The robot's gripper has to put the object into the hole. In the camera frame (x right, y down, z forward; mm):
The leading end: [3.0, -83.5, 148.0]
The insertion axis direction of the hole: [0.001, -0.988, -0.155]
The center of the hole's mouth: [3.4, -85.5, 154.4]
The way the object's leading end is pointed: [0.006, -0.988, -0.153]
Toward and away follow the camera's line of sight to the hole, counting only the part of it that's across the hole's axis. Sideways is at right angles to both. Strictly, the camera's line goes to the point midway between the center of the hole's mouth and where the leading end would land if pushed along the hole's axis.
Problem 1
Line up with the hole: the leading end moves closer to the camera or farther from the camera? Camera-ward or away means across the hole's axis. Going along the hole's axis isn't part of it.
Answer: Farther
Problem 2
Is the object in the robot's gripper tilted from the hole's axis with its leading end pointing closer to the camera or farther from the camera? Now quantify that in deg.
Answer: 0 deg
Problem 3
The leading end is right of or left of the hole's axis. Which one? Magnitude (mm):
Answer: Left, 0.3 mm
